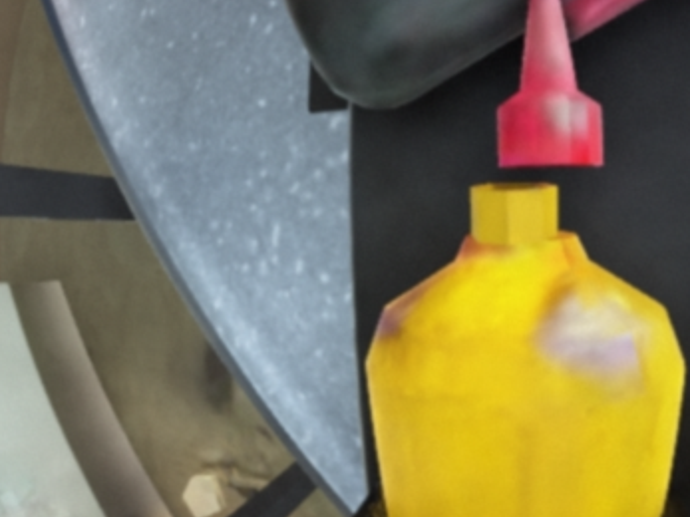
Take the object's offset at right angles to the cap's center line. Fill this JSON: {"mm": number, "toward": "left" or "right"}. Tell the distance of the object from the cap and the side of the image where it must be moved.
{"mm": 6.8, "toward": "right"}
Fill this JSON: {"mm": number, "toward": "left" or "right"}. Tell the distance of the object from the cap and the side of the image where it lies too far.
{"mm": 6.8, "toward": "left"}
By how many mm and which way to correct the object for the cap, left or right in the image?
6.8 mm right
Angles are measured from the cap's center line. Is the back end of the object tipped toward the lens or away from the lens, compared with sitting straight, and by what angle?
Away from the lens, 4°
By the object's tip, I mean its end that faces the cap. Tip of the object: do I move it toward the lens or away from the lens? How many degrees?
Away from the lens, 4°
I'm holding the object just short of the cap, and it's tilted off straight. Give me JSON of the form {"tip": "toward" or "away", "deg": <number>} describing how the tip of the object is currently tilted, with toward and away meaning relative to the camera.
{"tip": "toward", "deg": 4}
